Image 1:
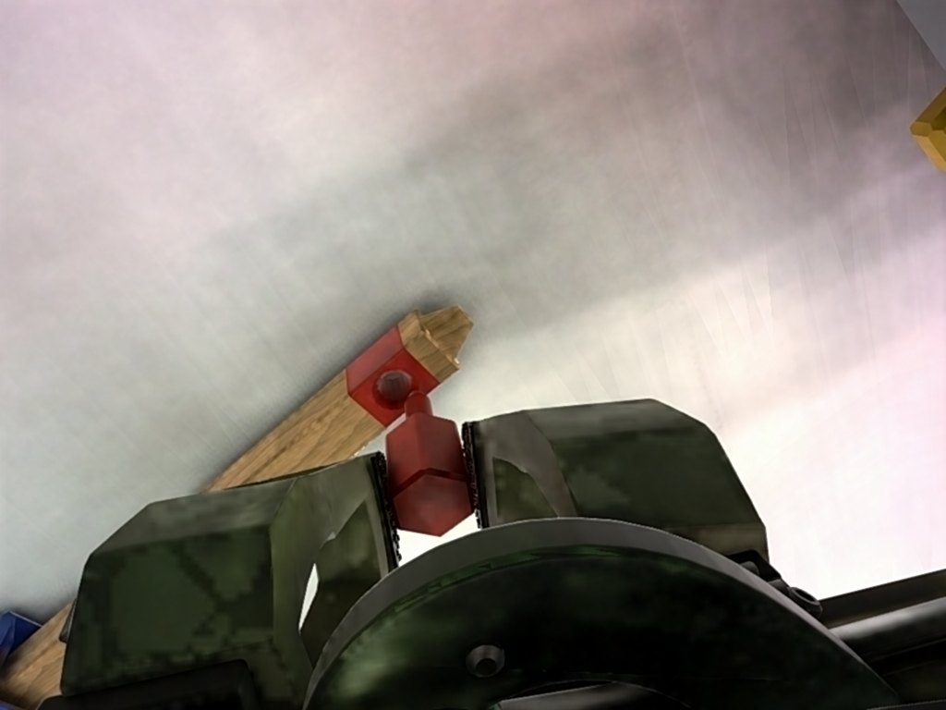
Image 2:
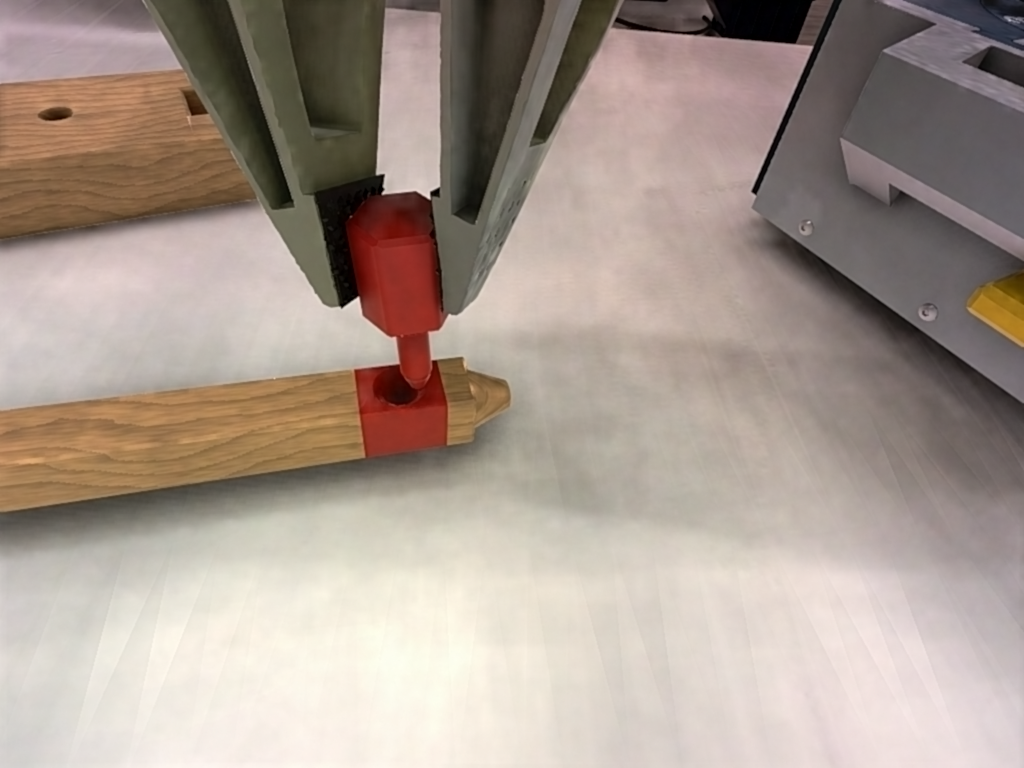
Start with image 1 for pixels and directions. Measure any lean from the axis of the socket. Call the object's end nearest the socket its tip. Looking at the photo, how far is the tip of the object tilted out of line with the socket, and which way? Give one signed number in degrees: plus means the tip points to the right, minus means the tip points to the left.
3.5°
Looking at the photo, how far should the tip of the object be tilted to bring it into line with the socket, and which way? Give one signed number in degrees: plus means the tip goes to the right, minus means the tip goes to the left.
-3.5°
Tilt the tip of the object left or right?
Left
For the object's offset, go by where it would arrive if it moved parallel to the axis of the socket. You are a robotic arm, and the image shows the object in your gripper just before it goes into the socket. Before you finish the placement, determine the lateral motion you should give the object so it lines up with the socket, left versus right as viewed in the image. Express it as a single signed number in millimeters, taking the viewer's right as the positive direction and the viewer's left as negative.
-5.0 mm
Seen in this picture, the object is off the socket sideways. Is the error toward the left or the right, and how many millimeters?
Toward the right, 5.0 mm
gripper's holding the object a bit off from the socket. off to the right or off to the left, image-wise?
to the right
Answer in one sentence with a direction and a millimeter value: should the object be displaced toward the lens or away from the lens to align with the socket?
It should be displaced 1.1 mm toward the lens.
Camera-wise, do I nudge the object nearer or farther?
nearer
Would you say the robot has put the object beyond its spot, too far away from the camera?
Yes
